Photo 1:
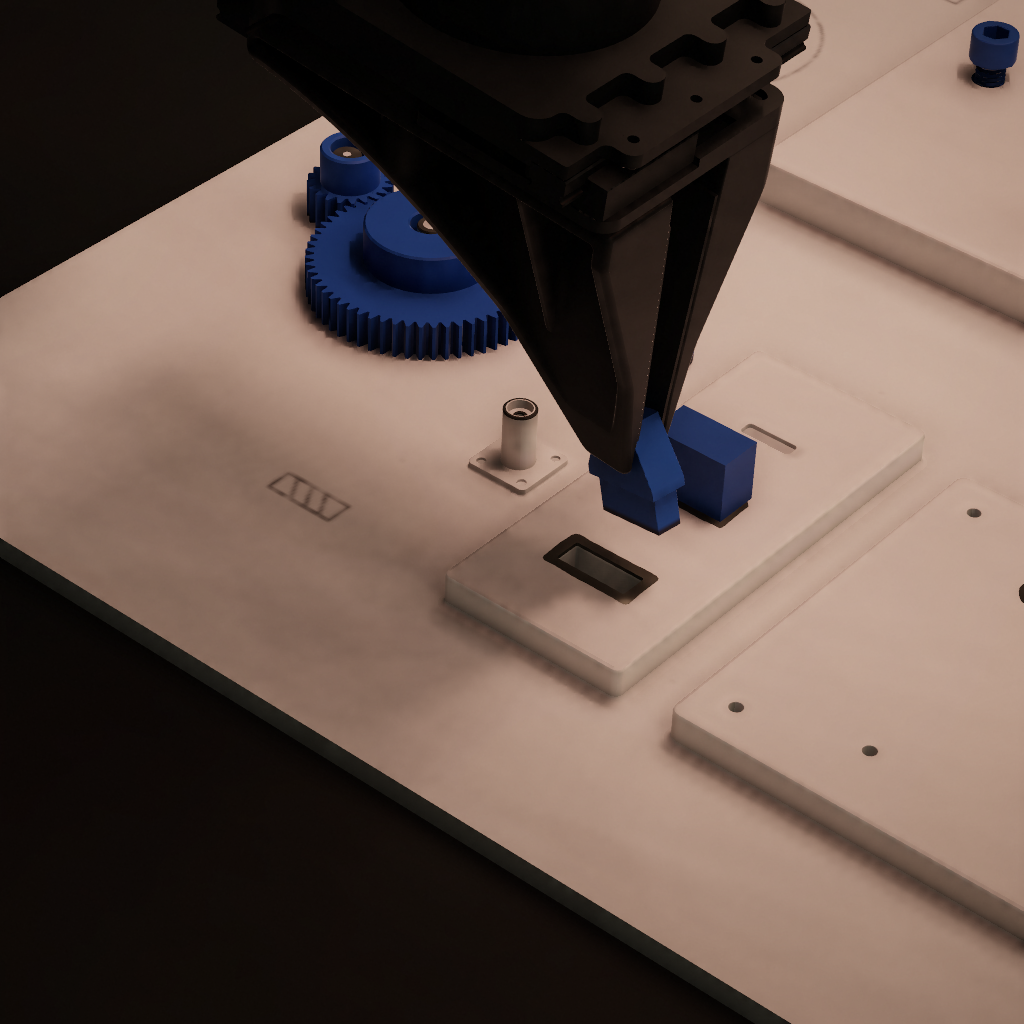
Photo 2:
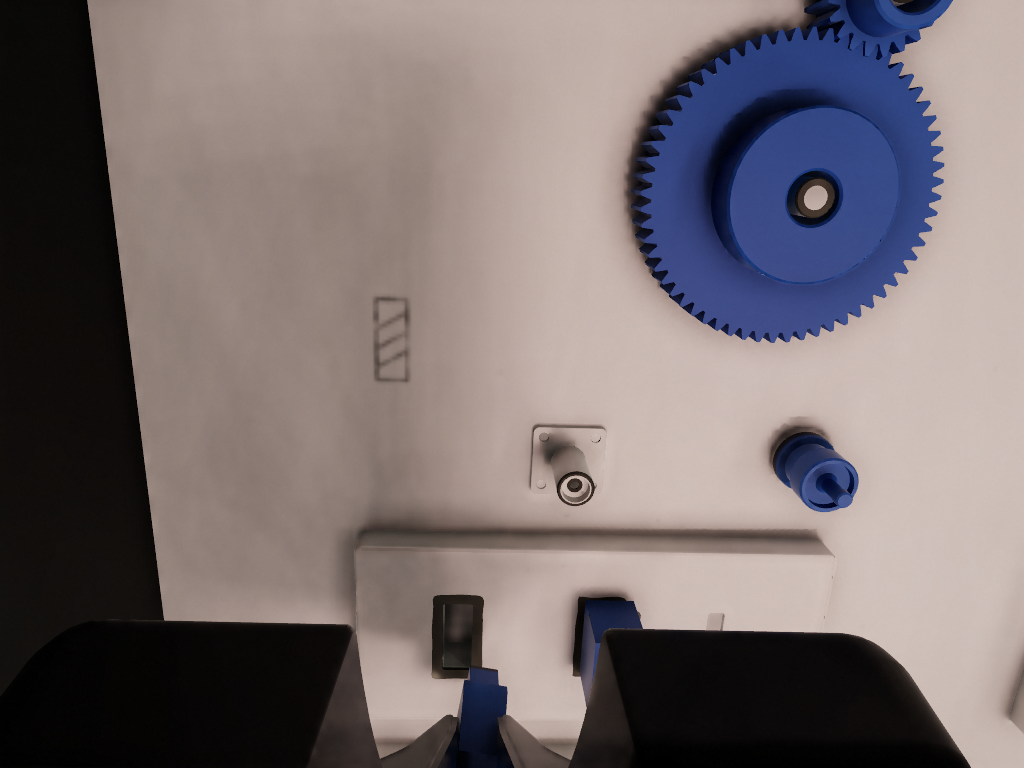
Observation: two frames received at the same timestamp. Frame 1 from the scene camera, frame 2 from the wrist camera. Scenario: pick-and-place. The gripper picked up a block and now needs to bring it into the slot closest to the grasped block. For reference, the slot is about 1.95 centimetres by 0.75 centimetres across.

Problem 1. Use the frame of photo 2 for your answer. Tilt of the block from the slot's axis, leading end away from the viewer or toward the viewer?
away
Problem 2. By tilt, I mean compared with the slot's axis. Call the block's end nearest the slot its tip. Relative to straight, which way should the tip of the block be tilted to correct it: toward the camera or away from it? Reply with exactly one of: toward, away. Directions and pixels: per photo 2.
toward
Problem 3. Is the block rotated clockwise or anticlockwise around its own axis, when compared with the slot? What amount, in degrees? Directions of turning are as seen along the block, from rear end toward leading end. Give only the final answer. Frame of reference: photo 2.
9 degrees clockwise
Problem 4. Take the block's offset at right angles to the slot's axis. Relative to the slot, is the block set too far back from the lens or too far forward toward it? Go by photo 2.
Too far back from the lens, 7 mm.
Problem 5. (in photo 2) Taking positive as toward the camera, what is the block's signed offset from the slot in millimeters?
-7 mm
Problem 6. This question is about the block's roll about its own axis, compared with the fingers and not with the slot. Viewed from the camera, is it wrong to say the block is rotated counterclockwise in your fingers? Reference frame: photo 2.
Yes
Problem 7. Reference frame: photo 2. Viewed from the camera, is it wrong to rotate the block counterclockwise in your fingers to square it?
No
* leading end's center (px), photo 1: (641, 516)
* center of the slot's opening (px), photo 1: (600, 568)
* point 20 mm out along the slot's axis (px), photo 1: (604, 497)
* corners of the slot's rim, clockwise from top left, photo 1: (555, 557), (576, 541), (644, 578), (623, 594)
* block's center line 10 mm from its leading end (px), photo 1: (636, 477)
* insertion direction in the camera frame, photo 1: [-0.03, 0.79, 0.62]
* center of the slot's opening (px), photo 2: (457, 637)
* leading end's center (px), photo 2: (476, 705)
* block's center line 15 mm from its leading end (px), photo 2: (476, 743)
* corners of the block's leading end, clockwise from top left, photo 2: (470, 664), (498, 669), (482, 744), (455, 740)
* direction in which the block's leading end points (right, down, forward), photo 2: [-0.04, -0.09, 1.00]
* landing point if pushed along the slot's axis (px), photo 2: (477, 660)
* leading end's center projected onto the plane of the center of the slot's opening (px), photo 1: (637, 570)
